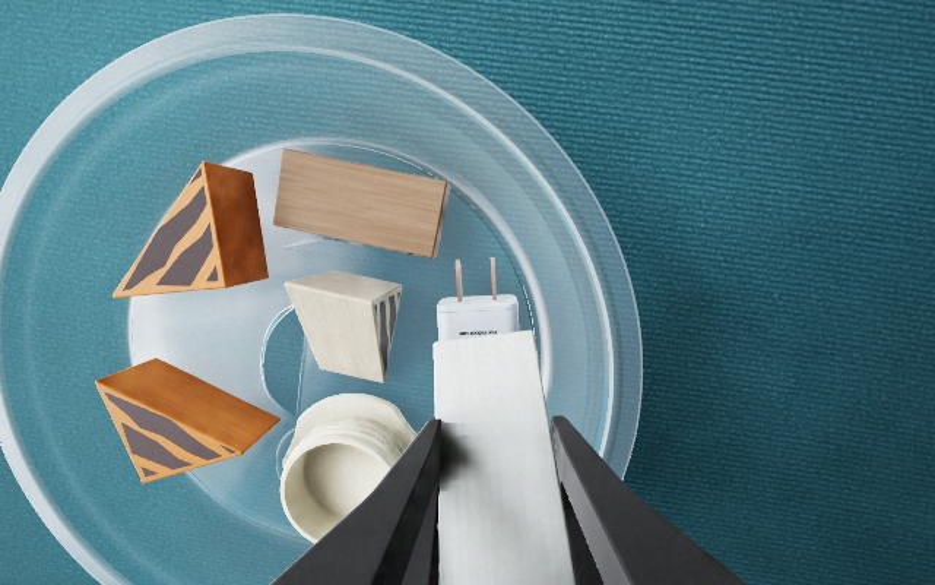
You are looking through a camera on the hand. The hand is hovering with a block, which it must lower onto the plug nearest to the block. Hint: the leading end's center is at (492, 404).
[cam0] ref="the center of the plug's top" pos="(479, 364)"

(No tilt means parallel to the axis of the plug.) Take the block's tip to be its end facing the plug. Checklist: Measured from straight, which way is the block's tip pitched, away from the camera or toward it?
The tip is pitched 4° toward the camera.

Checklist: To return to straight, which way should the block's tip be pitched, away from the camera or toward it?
The tip should be pitched 4° away from the camera.

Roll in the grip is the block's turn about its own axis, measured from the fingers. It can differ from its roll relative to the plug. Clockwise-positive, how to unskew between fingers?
+5°

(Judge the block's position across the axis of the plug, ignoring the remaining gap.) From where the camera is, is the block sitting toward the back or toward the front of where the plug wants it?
back

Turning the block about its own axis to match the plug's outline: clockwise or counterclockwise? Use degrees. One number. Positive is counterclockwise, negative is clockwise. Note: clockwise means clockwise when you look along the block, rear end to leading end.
-5

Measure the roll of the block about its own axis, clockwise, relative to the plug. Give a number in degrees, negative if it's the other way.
-5

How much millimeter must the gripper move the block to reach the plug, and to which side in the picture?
4.6 mm to the left

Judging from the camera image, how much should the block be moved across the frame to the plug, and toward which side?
4.6 mm toward the left

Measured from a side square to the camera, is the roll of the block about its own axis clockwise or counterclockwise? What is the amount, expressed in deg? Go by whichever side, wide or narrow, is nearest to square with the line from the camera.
7° counterclockwise
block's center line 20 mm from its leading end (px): (493, 444)
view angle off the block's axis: 28°
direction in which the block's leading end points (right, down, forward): [0.05, -0.22, 0.97]
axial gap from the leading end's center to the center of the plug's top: 2.88 cm
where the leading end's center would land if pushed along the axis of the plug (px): (492, 370)
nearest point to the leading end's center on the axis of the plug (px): (476, 397)
